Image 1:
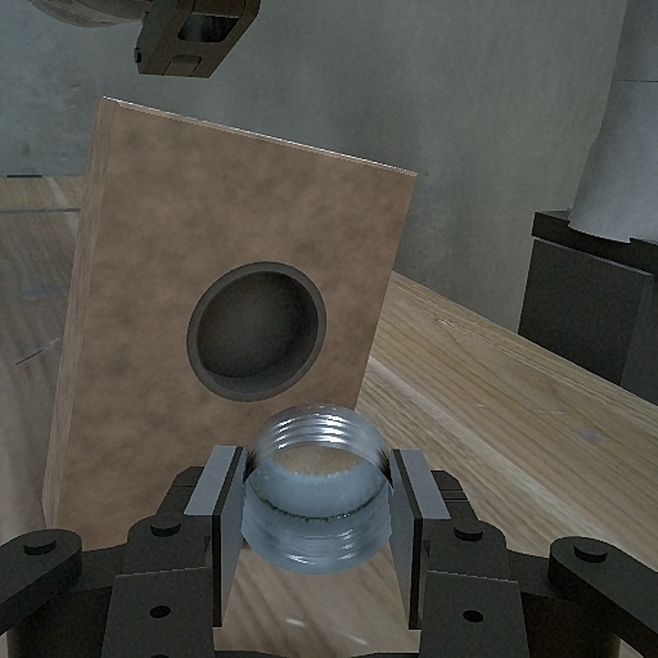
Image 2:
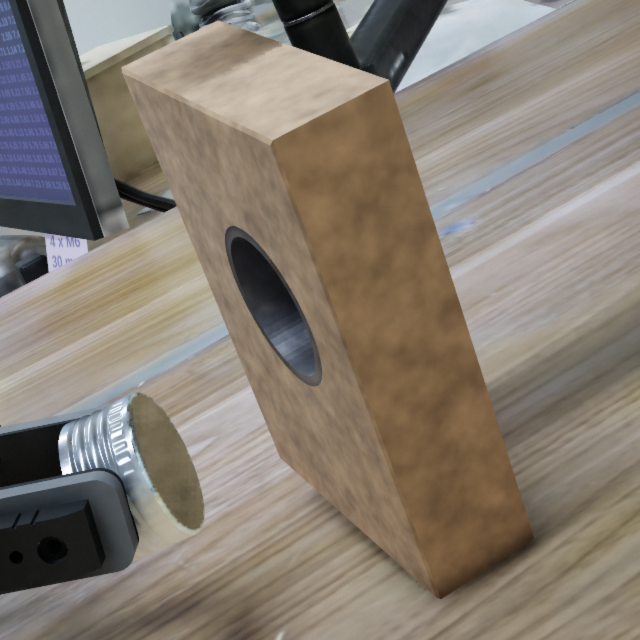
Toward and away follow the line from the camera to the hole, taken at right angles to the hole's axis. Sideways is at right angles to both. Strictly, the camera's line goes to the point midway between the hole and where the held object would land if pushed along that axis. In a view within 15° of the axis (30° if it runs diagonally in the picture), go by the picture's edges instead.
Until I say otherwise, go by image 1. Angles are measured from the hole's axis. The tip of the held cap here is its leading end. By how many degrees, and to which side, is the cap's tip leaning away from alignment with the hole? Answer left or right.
22 degrees, right
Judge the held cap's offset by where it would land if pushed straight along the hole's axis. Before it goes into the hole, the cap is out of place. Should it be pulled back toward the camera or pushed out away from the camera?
Pulled back
